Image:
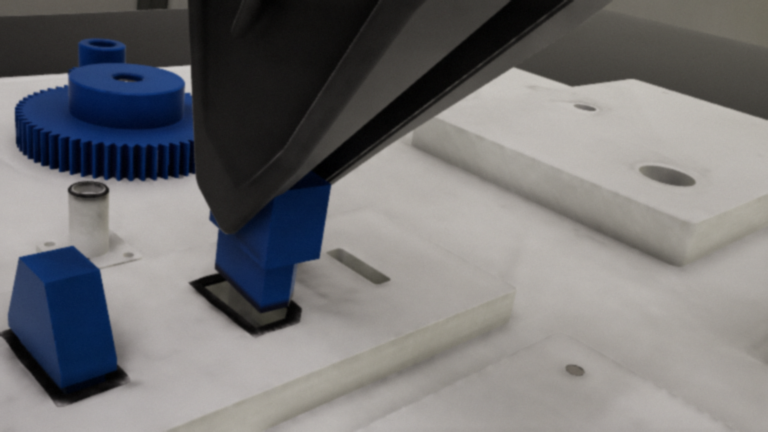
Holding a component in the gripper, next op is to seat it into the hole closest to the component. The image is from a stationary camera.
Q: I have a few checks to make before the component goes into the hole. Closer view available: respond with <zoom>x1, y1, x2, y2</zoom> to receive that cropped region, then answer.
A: <zoom>130, 170, 340, 380</zoom>
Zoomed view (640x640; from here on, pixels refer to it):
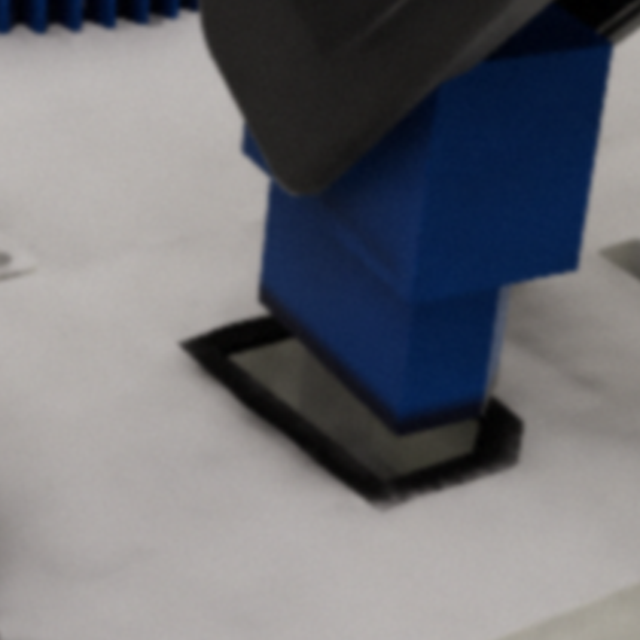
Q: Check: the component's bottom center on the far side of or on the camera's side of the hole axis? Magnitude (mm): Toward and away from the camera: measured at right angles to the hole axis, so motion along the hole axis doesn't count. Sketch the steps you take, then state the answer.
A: Bottom at (387, 352), hole at (363, 392)
Gap along the axis ≈ 4.1 mm
Pushed straight in, it lands at (382, 408)
Its miss has a component of 14.7 px towards the camera
Scale that way ≈ 8.01 px/mm
Offset = 14.7 / 8.01 = 1.8 mm
Final answer: camera's side, 1.8 mm
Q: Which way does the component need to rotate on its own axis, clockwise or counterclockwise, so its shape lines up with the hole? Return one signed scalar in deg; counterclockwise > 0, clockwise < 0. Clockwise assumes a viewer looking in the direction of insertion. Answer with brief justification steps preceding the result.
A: Across its bottom, its midline runs from (324, 366) to (449, 339)
Matched to the hole, that would run from (327, 369) to (445, 336)
So it's rolled about 5° clockwise
Final answer: 5
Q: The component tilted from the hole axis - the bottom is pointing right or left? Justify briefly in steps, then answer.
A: Bottom at (387, 352)
10 mm back along its center line: (405, 211)
If it were straight, that would be at (400, 209)
The difference has a component of 5.3 px right
At about 16.58 px/mm, that's 5.3 / 16.58 = 0.3 mm
Its top leans asin(0.3 / 10) = 2° that way, so its bottom points left
Final answer: left
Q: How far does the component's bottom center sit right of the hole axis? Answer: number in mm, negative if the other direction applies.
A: 1.3
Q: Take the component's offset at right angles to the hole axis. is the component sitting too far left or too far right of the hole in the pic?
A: too far right
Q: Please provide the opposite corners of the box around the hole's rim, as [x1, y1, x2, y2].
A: [218, 326, 481, 475]
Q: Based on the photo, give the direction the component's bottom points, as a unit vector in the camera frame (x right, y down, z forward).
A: [-0.17, 0.90, 0.40]
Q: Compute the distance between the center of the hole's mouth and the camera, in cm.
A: 16.0 cm
